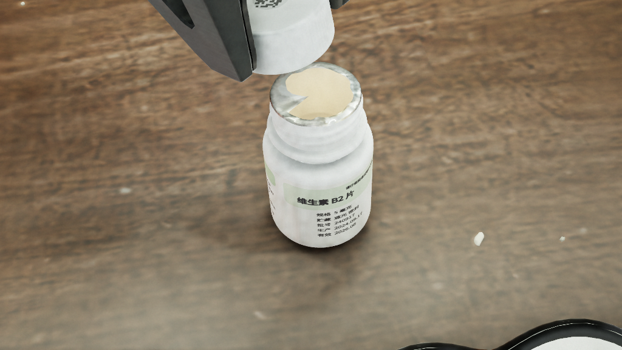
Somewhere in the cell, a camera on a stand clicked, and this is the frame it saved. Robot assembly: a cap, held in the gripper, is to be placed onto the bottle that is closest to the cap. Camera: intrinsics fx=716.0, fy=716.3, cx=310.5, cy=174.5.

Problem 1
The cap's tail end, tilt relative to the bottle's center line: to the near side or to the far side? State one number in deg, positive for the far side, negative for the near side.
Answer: 0
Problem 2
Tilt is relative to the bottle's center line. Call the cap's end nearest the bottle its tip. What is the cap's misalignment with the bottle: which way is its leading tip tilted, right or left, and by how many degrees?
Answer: Right, 7 degrees
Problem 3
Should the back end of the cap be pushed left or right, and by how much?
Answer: Right, 7°
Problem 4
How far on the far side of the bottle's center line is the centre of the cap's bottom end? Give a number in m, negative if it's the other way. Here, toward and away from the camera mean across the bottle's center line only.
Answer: 0.0067
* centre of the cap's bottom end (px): (281, 37)
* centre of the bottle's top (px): (315, 91)
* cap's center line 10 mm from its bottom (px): (272, 3)
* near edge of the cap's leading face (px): (282, 74)
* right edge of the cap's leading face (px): (334, 28)
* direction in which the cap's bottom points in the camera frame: [0.16, 0.62, 0.77]
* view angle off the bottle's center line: 46°
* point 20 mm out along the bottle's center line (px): (312, 26)
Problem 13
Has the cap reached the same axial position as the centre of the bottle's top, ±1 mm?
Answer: no
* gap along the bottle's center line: 0.0120 m
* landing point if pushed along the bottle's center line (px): (284, 75)
